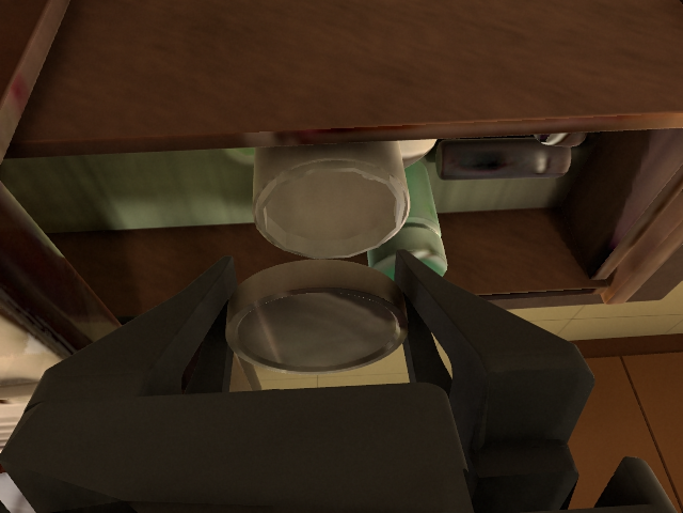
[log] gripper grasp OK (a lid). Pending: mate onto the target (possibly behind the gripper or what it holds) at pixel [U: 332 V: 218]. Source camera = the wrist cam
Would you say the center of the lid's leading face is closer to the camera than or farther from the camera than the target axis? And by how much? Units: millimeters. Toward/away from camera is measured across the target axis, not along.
9 mm farther
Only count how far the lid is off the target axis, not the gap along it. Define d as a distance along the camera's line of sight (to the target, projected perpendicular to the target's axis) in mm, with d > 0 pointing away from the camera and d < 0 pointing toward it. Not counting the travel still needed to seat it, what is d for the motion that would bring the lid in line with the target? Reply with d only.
-9
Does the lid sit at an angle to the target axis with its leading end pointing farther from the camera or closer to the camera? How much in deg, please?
3° farther
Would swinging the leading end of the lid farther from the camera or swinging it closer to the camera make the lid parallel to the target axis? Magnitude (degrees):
3° closer
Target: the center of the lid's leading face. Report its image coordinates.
[317, 310]
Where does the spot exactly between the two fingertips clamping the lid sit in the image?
[315, 268]
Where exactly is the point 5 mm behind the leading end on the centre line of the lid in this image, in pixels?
[317, 325]
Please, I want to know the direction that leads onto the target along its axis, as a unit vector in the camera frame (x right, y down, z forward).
[-0.07, -0.83, 0.56]
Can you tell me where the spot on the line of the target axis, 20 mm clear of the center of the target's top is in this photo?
[336, 272]
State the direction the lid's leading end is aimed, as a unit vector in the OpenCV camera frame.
[-0.06, -0.80, 0.60]
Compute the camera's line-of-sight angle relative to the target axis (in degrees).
52
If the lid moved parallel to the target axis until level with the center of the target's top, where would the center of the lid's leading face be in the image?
[313, 236]
